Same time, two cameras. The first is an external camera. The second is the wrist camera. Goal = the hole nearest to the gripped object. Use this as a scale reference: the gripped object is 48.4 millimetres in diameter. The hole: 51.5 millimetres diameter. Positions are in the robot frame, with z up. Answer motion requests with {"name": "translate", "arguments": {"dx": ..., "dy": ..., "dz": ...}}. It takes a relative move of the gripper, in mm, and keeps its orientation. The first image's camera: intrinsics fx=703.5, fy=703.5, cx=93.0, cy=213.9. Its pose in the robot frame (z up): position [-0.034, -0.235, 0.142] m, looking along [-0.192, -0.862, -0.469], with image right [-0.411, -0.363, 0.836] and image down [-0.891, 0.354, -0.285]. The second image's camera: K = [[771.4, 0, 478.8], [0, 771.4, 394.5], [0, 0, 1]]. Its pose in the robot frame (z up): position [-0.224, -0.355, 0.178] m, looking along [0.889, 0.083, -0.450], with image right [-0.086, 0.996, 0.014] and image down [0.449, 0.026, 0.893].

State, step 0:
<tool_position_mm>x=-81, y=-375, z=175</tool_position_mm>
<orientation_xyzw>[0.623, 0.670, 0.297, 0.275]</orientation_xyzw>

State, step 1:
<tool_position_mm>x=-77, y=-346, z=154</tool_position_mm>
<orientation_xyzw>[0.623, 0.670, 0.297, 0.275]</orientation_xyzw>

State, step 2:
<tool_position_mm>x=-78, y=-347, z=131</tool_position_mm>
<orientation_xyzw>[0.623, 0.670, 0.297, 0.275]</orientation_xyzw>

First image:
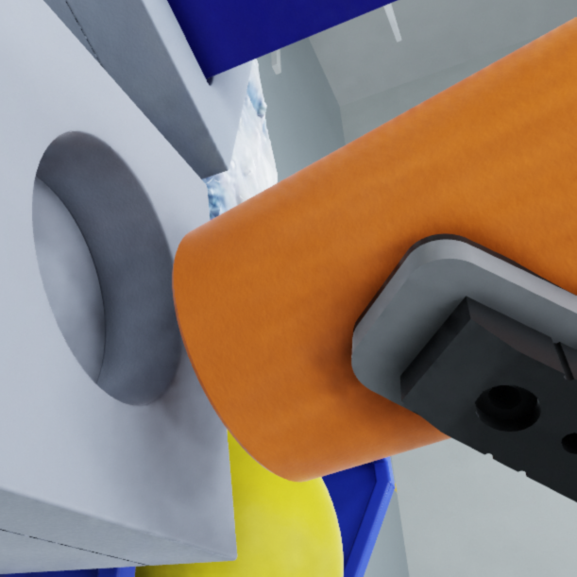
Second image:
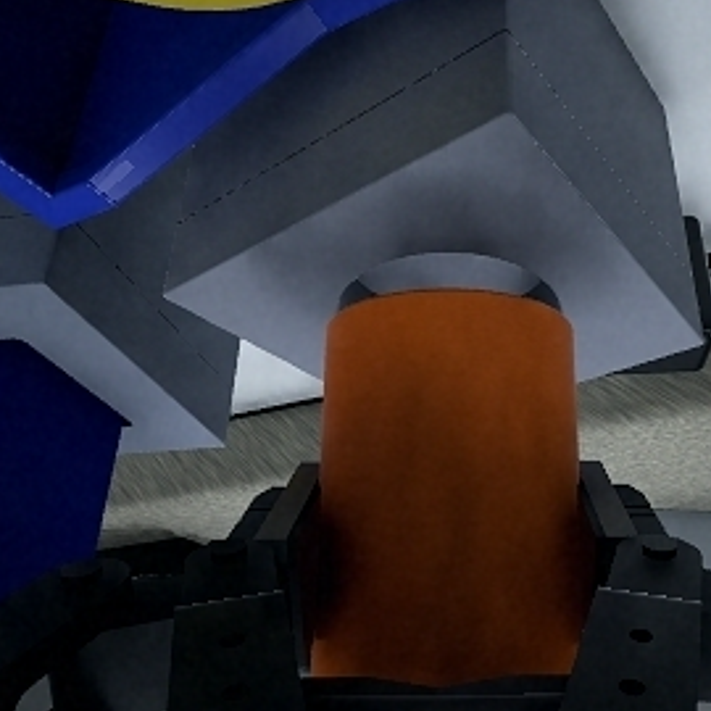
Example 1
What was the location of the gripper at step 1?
x=-77, y=-346, z=154
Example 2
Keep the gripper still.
{"name": "translate", "arguments": {"dx": 0, "dy": 0, "dz": 0}}
